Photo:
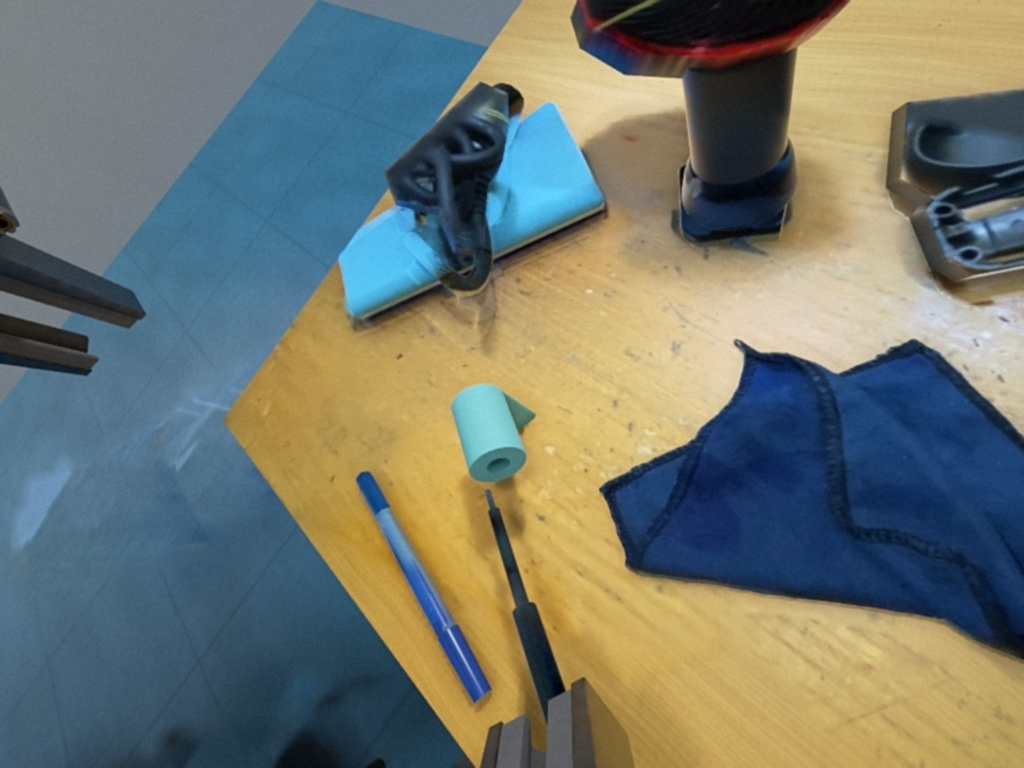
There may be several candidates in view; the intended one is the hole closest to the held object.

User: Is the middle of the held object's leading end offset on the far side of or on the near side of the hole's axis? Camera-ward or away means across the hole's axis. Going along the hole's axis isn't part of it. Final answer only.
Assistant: Far side
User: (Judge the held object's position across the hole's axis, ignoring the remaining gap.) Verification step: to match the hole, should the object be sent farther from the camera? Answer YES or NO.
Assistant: NO
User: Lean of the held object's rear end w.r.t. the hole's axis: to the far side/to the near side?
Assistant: Near side
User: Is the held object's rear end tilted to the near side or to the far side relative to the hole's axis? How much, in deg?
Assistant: 3.3° to the near side
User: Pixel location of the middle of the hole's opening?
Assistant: (498,465)
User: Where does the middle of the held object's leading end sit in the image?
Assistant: (487,490)
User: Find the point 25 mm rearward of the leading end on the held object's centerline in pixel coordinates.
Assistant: (506,548)
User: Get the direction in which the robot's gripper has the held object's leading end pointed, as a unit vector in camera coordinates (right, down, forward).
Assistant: [-0.30, -0.66, 0.69]
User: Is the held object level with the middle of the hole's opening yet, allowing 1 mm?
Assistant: No
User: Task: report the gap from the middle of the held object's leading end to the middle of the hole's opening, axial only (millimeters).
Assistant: 4.0
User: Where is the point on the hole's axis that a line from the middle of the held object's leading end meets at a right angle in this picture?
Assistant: (501,473)
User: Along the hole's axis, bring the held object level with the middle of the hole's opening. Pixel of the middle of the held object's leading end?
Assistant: (484,482)
